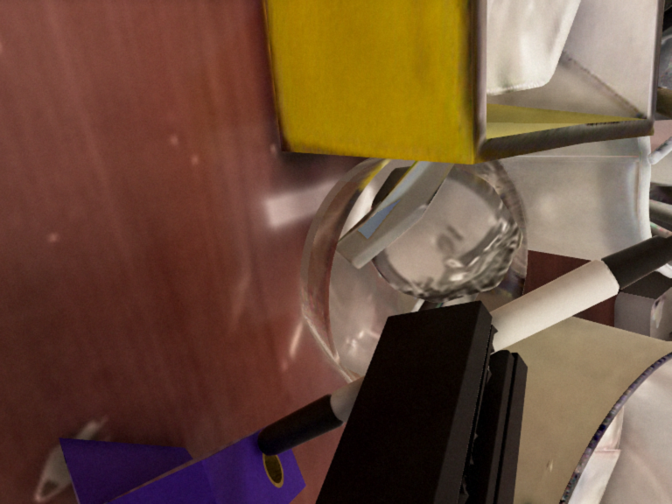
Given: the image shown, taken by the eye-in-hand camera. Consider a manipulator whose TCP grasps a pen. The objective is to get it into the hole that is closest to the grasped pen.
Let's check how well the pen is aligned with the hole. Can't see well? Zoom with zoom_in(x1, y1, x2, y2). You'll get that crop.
zoom_in(170, 314, 360, 504)
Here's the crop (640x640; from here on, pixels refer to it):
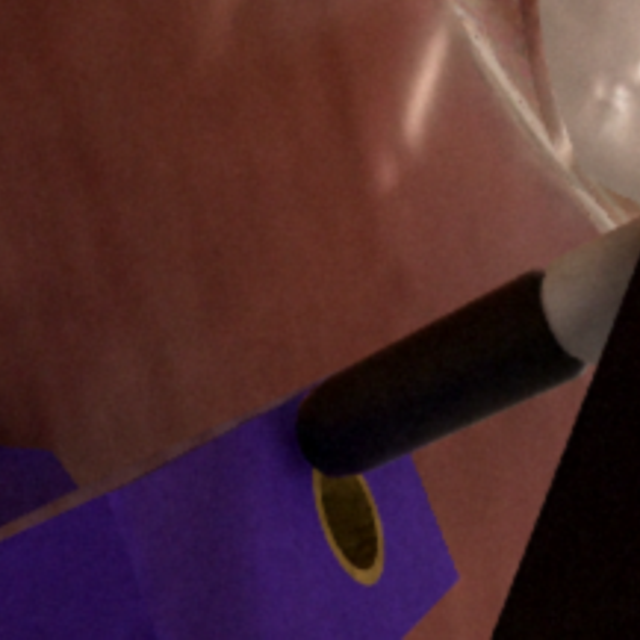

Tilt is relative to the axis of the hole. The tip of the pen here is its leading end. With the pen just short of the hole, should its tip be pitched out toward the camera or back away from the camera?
Out toward the camera

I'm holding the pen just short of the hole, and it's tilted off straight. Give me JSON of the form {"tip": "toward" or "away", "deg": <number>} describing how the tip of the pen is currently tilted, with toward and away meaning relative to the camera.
{"tip": "away", "deg": 10}

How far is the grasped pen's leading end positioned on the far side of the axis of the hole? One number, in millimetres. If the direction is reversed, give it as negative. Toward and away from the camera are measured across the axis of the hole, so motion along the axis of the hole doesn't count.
-5

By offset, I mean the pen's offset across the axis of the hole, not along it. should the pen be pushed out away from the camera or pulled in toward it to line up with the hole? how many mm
pushed out away from the camera, 5 mm
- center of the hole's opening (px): [349, 513]
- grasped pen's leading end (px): [316, 439]
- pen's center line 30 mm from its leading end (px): [584, 307]
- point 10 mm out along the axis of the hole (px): [442, 472]
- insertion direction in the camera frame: [-0.88, 0.44, 0.15]
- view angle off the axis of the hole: 66°
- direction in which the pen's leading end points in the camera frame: [-0.82, 0.49, 0.30]
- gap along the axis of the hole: 2 mm
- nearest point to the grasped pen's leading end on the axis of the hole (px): [364, 506]
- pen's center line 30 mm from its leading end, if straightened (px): [606, 309]
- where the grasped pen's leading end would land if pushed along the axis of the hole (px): [300, 446]
